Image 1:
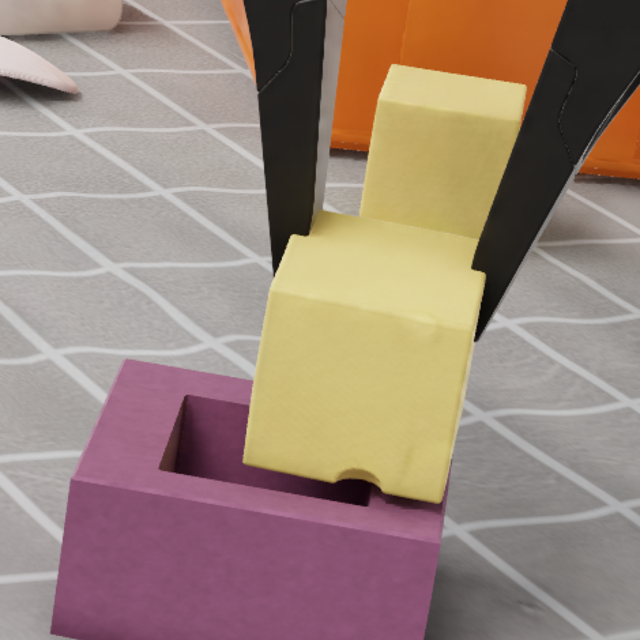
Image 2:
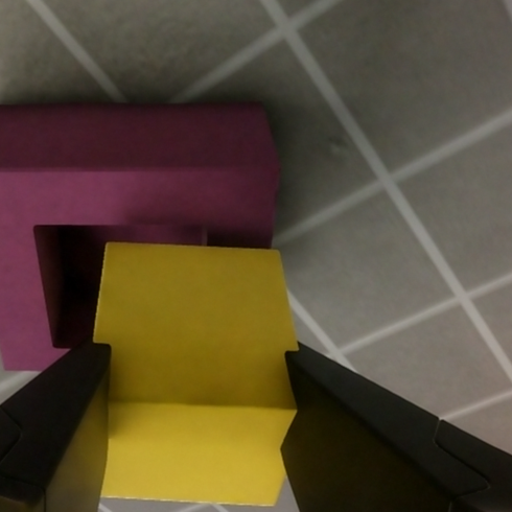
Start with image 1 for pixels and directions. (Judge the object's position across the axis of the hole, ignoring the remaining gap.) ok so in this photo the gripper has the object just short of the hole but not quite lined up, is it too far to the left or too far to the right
too far to the right
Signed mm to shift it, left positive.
13.9 mm
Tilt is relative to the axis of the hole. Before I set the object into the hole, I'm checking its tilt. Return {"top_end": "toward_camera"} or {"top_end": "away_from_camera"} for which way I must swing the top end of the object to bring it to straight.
{"top_end": "away_from_camera"}
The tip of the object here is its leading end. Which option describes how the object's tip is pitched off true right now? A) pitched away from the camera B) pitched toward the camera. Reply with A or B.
A
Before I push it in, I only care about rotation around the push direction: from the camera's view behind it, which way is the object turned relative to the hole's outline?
Clockwise
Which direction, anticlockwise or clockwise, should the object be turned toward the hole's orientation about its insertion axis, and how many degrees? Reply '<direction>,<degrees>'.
anticlockwise,3
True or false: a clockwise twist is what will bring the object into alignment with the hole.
False
